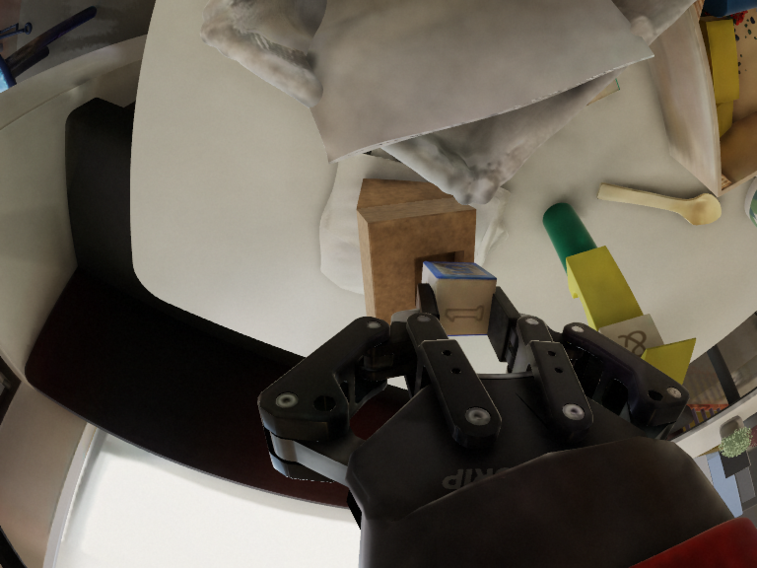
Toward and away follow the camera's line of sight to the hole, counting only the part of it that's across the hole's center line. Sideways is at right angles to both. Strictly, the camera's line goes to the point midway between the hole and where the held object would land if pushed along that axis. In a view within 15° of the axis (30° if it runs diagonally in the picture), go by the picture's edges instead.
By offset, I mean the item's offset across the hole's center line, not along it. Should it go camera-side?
No.

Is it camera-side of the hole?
Yes.

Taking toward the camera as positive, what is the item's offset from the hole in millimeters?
2.4 mm

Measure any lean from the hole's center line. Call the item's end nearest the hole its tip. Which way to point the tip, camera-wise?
Toward the camera.

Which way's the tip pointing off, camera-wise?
Away from the camera.

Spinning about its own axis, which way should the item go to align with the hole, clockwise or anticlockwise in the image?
It should go anticlockwise.

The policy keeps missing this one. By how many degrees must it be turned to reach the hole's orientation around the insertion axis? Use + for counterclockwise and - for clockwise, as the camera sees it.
8°
